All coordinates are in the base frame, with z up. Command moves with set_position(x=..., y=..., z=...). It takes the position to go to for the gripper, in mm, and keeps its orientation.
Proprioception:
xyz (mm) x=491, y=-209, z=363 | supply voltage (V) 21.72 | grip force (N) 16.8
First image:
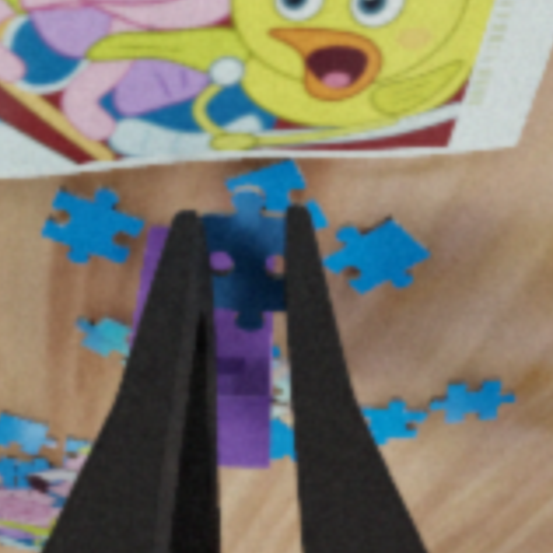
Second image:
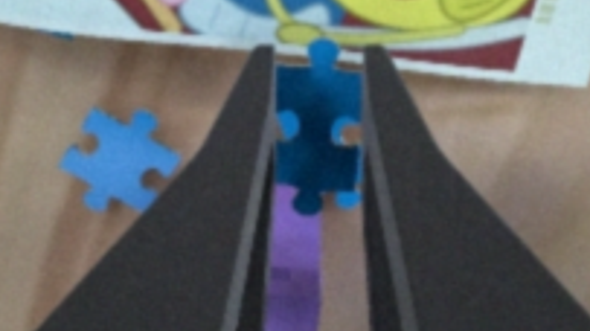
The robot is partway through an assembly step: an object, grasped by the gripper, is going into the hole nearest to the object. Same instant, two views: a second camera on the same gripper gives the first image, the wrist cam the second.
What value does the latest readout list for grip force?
16.8 N

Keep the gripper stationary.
set_position(x=491, y=-209, z=363)
